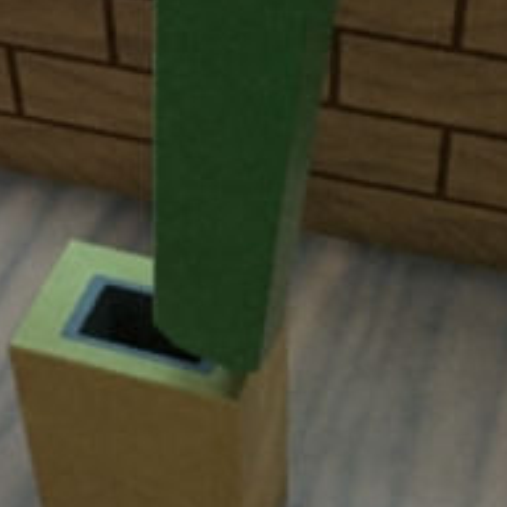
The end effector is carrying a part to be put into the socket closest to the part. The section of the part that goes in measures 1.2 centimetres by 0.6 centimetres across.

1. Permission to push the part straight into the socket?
Not yet. Swing the part's top 3 degrees left and 13 degrees farther from the camera, pivoting on its leading end. Turn it 8 degrees counterclockwise, as seen from its top. Move the part 6.8 mm left and 7.6 mm farther from the camera. Then guide it straight in.
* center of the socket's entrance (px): x=151, y=323
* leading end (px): x=216, y=337
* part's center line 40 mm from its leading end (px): x=237, y=96
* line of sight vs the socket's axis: 42 degrees
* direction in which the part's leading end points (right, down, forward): [-0.08, 0.45, 0.89]
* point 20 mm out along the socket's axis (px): x=137, y=186
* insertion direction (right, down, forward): [0.00, 0.64, 0.77]
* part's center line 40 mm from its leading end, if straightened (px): x=201, y=14
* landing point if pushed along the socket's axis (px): x=218, y=371
